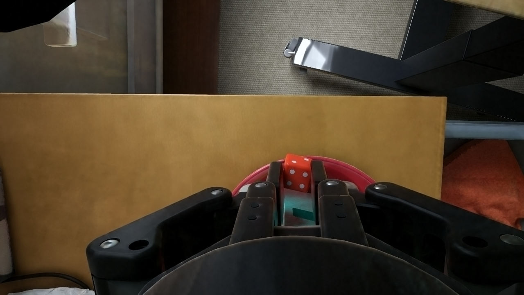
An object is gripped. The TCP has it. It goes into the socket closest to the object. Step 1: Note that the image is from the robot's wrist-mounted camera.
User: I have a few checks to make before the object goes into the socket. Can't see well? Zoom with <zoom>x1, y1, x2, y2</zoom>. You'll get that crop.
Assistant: <zoom>240, 140, 370, 270</zoom>
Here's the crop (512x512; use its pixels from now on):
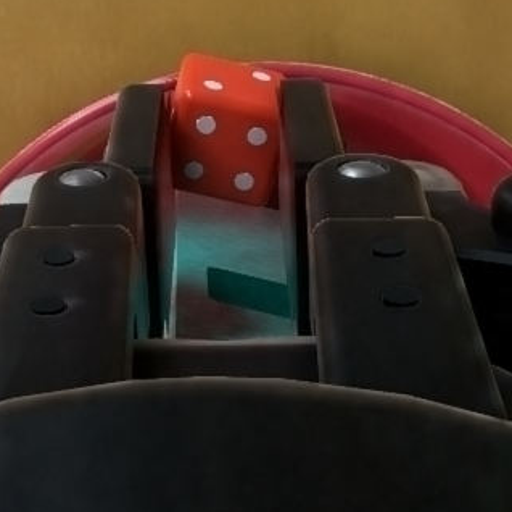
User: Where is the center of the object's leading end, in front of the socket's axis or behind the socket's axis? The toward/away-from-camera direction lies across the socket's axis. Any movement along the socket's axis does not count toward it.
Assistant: In front
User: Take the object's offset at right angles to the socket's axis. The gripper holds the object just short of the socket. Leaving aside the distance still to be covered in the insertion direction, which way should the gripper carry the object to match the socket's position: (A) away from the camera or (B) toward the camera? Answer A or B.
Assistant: A
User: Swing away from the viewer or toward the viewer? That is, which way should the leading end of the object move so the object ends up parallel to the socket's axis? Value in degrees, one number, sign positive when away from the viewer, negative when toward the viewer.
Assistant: -15
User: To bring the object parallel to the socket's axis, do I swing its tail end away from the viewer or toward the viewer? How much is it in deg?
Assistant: Away, 15 degrees
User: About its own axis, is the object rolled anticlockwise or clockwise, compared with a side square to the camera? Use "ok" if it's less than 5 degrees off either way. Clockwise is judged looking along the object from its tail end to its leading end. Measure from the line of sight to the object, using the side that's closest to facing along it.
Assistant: Anticlockwise
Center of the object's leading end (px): [211, 176]
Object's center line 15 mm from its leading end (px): [237, 82]
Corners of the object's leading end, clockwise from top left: [161, 140], [261, 163], [265, 214], [157, 189]
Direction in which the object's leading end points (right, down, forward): [-0.20, 0.91, 0.37]
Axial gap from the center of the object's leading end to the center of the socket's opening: 16 mm
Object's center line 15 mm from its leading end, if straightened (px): [235, 74]
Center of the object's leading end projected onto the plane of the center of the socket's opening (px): [186, 280]
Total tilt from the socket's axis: 15 degrees
